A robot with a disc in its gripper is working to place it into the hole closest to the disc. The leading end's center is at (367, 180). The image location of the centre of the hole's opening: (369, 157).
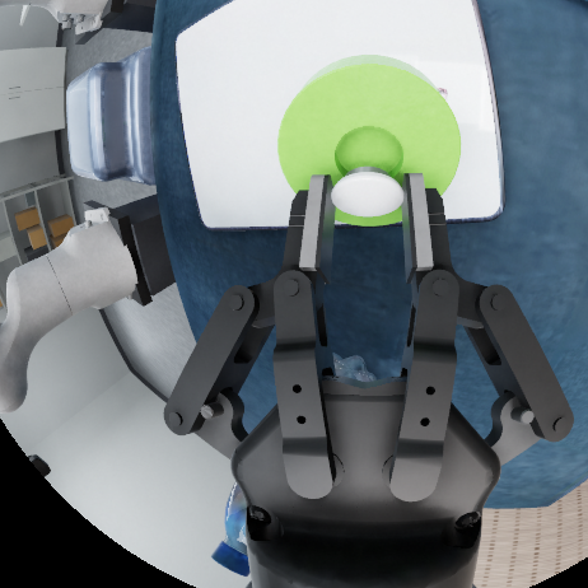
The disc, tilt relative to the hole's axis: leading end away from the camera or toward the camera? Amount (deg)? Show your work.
Leading end at (367, 180)
10 mm back along its center line: (367, 202)
If it were straight, that would be at (367, 195)
The difference has a component of 7.5 px away from the camera
At about 2.08 px/mm, that's 7.5 / 2.08 = 3.6 mm
Its rear end leans asin(3.6 / 10) = 21° that way, so its leading end points toward the camera
Answer: 21° toward

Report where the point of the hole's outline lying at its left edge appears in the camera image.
(334, 157)

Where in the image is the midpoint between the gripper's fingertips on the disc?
(367, 200)

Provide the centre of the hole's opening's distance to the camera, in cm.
13.5 cm

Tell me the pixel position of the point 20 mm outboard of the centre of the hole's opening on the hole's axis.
(368, 182)

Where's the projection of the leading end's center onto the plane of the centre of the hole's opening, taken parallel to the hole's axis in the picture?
(368, 157)
